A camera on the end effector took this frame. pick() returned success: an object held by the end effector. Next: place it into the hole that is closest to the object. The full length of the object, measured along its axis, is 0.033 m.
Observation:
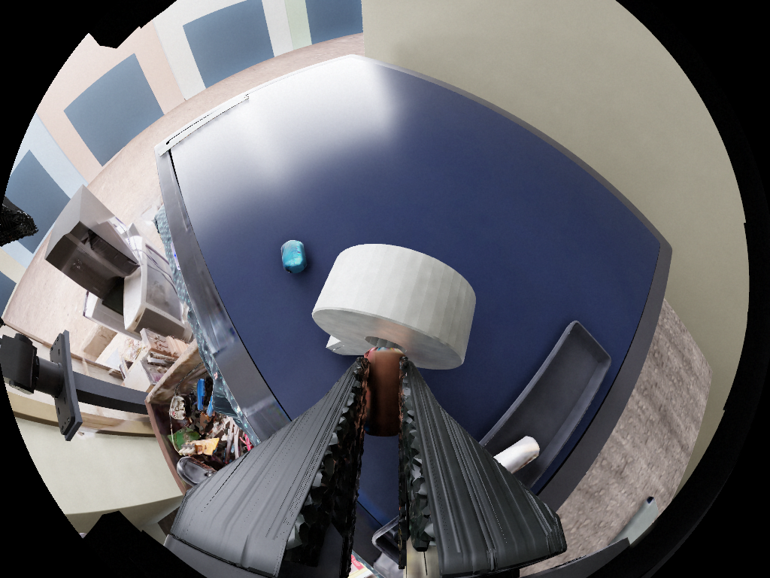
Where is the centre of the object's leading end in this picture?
(385, 349)

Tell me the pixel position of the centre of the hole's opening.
(385, 345)

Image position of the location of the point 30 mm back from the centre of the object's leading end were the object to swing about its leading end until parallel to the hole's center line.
(360, 423)

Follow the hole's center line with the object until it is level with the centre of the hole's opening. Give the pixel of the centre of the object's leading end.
(386, 344)

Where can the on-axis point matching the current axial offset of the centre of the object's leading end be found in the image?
(383, 349)

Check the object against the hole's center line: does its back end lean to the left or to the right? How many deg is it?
Right, 15.5°

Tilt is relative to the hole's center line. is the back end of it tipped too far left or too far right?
right

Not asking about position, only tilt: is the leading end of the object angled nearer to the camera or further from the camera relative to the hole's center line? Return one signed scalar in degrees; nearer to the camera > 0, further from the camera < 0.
2.7

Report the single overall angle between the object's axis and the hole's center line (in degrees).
15.7°
